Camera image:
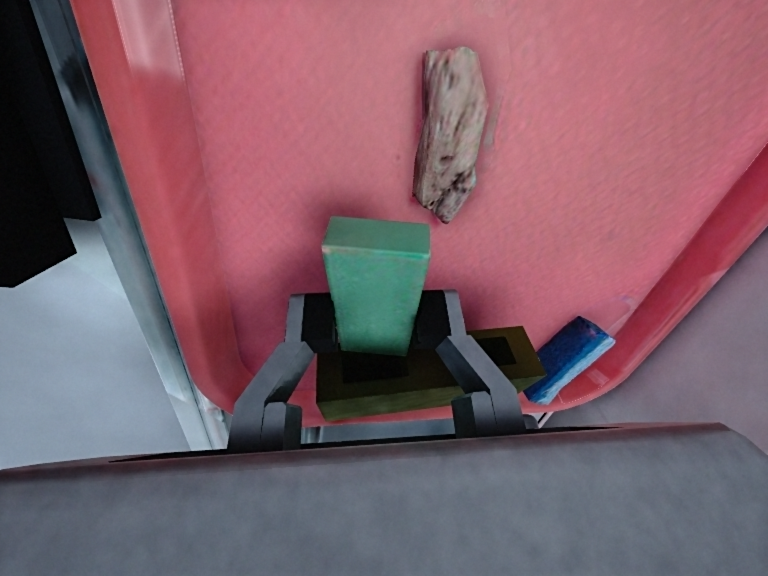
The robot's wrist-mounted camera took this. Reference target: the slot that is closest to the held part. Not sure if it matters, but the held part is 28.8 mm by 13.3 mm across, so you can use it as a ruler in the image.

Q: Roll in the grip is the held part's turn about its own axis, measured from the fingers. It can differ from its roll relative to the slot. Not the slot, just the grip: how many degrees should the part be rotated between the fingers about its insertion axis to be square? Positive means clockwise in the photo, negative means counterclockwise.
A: -8°
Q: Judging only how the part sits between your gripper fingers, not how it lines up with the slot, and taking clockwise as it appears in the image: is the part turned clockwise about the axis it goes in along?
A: Yes
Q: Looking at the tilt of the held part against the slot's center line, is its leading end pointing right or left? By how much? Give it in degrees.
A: 1° right
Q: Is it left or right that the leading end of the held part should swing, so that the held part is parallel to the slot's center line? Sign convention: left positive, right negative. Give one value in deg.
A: 1
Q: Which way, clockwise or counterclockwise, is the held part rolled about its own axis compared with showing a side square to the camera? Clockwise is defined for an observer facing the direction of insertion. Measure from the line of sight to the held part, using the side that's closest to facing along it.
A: Clockwise
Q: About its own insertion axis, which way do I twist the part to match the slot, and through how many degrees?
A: Counterclockwise, through 12 degrees.
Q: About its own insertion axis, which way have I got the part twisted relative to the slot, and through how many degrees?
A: Clockwise, through 12 degrees.
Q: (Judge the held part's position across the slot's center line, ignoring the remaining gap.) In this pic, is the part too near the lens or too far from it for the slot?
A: Too far
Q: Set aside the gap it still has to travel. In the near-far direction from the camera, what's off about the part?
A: It's too far from the camera.
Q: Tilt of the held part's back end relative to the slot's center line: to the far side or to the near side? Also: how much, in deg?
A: 1° to the far side
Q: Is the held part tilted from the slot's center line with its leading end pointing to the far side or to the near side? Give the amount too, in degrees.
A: 1° to the near side
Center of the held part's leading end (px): x=375, y=340
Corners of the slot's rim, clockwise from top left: x=340, y=352, x=403, y=346, x=409, y=376, x=341, y=383
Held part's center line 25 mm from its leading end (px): x=376, y=309
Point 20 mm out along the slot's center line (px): x=375, y=344
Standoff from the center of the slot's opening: 6.6 mm
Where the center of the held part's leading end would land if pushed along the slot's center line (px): x=374, y=346
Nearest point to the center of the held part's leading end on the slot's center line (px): x=374, y=358
